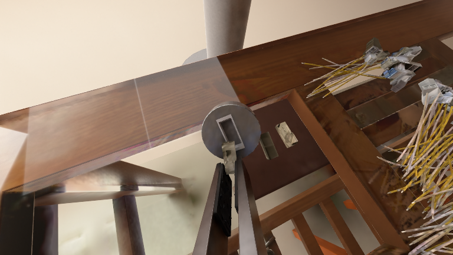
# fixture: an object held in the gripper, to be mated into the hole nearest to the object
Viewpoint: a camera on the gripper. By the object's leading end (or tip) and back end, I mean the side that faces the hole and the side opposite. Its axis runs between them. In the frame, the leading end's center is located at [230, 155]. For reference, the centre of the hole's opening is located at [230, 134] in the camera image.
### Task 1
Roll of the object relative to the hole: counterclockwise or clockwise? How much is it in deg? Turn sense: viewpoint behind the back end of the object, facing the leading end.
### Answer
clockwise, 15°
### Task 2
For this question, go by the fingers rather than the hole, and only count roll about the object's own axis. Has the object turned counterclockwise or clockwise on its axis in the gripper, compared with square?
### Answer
clockwise
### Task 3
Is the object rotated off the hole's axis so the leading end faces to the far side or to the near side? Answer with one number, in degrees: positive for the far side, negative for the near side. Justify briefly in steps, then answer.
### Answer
If it were straight, the object would be seen about 29° from end-on
It's seen about 25° from end-on
Its back end leans 29 - 25 = 4° to the near side, so its leading end points to the far side
=> 4
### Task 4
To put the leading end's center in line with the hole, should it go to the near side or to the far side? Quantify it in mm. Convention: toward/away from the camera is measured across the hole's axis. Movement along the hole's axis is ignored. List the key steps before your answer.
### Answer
Leading end at [230, 155], hole at [230, 134]
Gap along the axis ≈ 6.5 mm
Pushed straight in, it lands at [230, 152]
Its miss has a component of 18.1 px to the far side
Scale that way ≈ 0.98 px/mm
Offset = 18.1 / 0.98 = 18.5 mm
=> near side, 18.5 mm
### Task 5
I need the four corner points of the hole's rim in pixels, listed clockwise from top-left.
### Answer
[218, 122], [230, 117], [242, 145], [230, 149]
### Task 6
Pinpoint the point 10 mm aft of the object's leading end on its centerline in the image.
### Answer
[229, 160]
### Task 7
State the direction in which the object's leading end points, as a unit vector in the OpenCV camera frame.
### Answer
[0.09, -0.23, 0.97]
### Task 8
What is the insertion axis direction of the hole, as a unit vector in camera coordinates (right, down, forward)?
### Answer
[0.06, -0.31, 0.95]
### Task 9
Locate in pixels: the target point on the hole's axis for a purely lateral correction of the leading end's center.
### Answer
[230, 136]
